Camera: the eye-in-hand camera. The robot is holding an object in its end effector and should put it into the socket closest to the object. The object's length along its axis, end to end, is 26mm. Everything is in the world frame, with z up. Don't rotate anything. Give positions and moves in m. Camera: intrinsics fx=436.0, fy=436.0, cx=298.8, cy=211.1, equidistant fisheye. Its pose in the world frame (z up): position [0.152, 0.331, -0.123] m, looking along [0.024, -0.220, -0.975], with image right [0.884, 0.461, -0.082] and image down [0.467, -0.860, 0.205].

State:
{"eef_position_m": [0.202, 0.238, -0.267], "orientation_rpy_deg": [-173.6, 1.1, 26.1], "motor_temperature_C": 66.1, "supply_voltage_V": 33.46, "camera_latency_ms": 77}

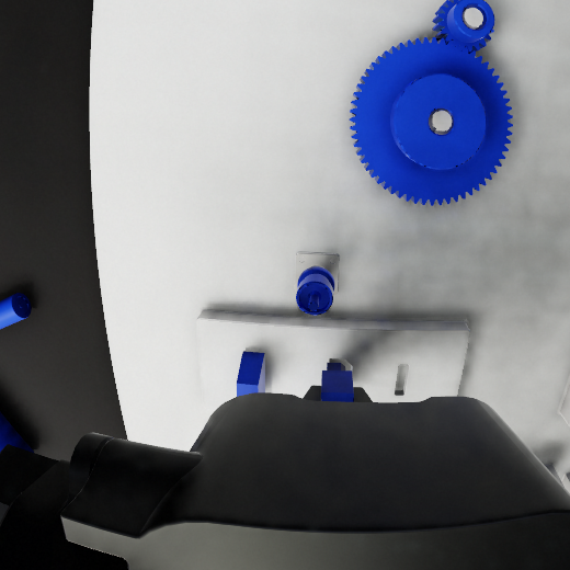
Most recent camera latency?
77 ms
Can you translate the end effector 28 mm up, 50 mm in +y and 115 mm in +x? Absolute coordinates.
[0.317, 0.288, -0.239]
